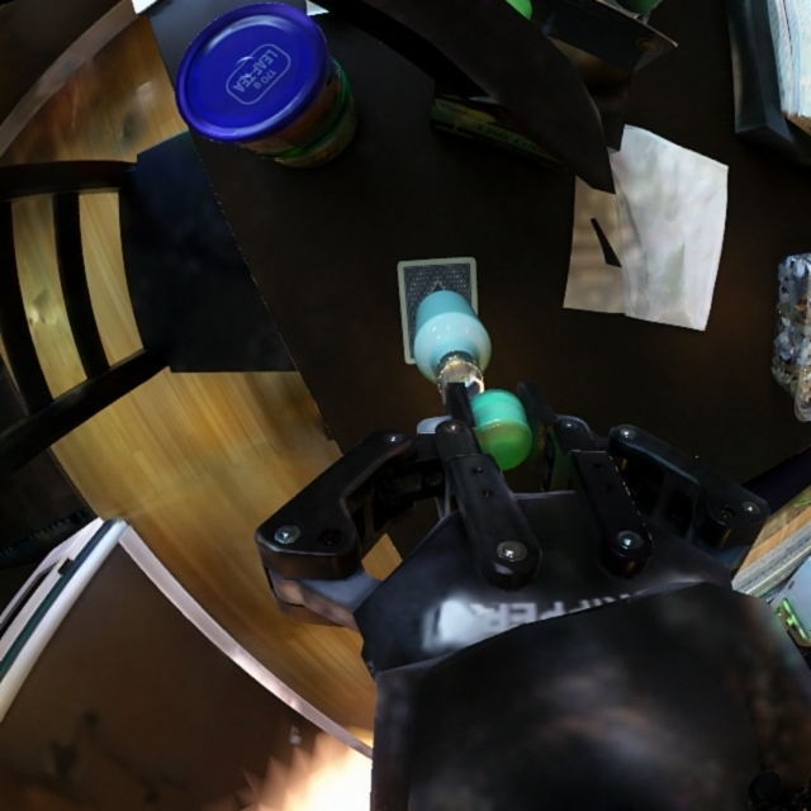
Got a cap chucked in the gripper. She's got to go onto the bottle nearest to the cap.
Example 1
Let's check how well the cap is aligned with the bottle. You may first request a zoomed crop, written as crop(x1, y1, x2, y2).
crop(420, 330, 550, 460)
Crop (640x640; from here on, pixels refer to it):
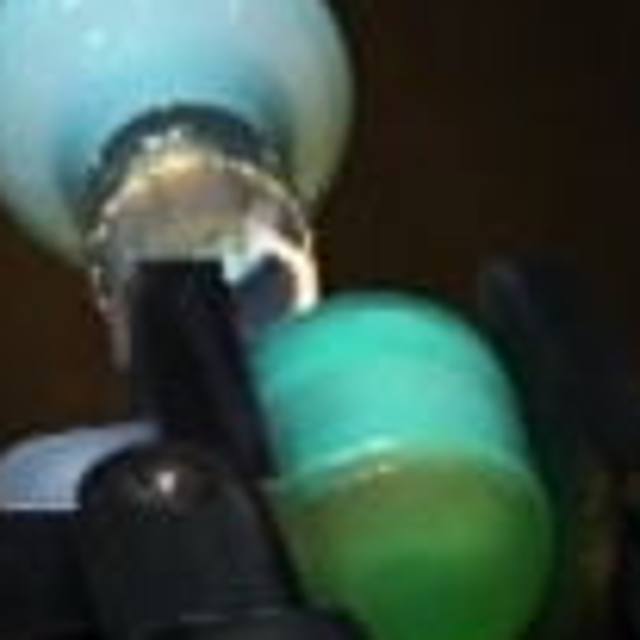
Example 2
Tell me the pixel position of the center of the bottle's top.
[212, 313]
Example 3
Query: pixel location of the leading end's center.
[359, 426]
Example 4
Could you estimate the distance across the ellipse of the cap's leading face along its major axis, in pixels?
311
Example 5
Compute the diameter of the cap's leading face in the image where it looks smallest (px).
255
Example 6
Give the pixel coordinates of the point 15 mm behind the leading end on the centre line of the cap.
[389, 536]
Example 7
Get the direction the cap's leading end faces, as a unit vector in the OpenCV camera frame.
[0.02, -0.53, 0.85]
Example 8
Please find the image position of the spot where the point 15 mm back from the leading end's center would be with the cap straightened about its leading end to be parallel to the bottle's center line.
[389, 514]
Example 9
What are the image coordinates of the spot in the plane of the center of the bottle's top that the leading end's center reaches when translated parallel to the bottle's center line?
[314, 299]
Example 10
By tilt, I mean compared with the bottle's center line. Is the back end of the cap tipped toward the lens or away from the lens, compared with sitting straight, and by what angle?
Away from the lens, 8°
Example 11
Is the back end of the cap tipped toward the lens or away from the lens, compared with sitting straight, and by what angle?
Away from the lens, 8°
